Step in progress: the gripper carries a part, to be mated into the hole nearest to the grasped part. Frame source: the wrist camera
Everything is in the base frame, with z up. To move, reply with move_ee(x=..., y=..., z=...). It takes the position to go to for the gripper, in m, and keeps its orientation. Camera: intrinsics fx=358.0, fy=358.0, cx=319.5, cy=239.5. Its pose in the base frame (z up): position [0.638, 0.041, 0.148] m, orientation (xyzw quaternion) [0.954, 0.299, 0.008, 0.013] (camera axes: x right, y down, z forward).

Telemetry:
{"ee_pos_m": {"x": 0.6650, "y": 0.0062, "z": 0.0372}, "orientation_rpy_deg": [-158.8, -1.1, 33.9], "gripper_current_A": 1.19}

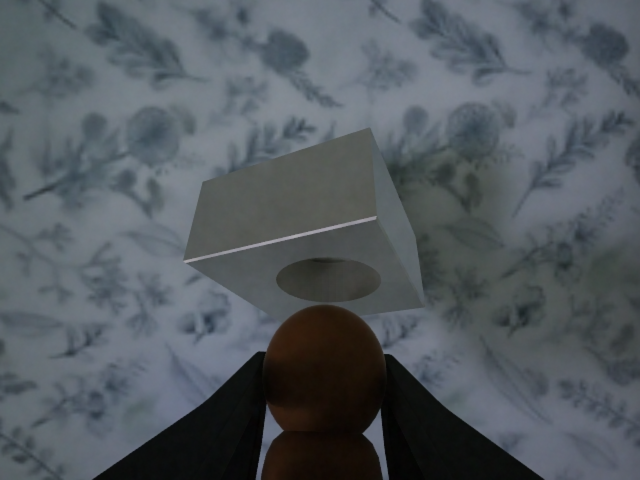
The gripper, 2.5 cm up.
move_ee(x=0.6650, y=0.0062, z=0.0622)
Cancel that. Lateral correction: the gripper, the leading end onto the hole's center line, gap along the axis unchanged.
move_ee(x=0.6677, y=0.0039, z=0.0320)
